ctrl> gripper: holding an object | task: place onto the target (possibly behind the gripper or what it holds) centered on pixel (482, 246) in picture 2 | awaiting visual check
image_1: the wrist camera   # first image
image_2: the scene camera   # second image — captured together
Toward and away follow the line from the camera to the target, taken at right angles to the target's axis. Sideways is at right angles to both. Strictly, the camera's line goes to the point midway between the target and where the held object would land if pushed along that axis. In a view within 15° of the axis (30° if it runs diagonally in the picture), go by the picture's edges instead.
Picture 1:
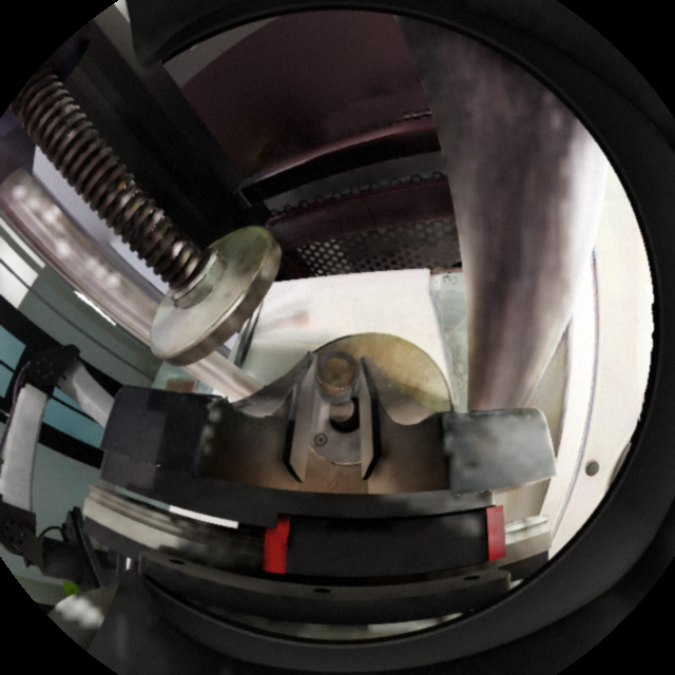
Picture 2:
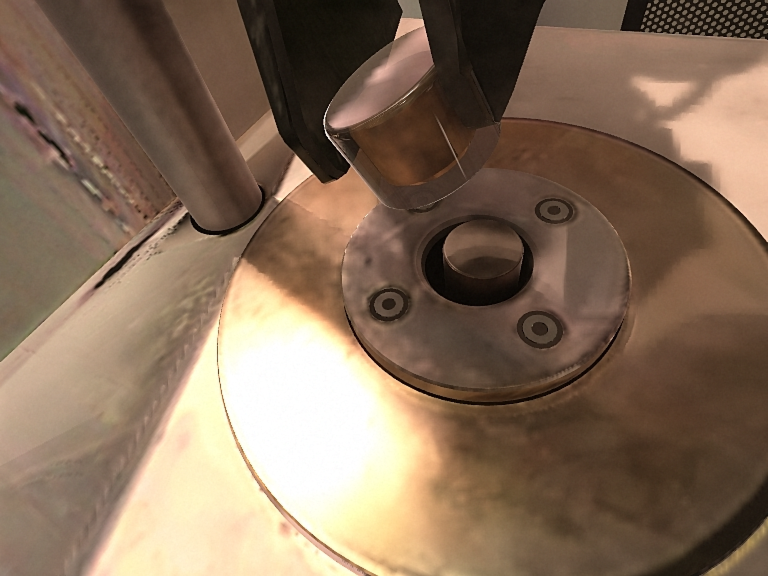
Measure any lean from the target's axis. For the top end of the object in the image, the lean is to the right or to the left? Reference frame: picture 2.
left

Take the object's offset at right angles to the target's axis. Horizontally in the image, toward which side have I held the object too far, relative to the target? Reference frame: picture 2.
The left.

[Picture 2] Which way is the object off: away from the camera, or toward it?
toward

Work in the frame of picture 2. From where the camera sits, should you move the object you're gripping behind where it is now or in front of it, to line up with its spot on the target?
Behind

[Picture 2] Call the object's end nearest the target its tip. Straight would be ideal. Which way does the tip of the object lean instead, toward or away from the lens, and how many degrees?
Toward the lens, 1.5°
